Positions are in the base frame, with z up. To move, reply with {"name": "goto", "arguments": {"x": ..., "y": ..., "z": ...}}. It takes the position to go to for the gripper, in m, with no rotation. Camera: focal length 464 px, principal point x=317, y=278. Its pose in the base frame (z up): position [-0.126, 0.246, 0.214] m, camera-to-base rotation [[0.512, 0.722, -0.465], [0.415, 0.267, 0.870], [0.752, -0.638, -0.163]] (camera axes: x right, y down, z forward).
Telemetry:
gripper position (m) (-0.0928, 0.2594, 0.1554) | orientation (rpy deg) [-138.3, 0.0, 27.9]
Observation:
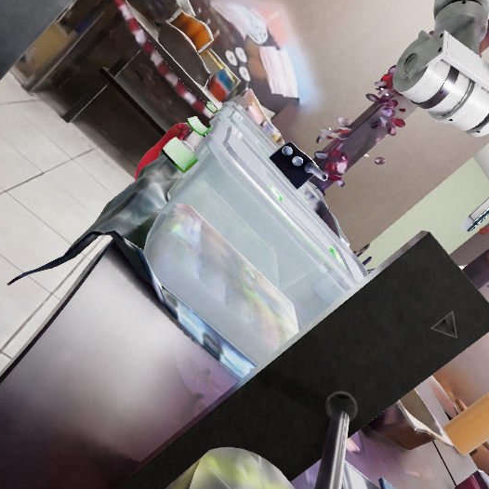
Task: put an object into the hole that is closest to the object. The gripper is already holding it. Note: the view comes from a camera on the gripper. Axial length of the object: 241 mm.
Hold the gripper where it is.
{"name": "goto", "arguments": {"x": -0.0928, "y": 0.2594, "z": 0.1554}}
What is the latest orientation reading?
[-138.3, 0.0, 27.9]
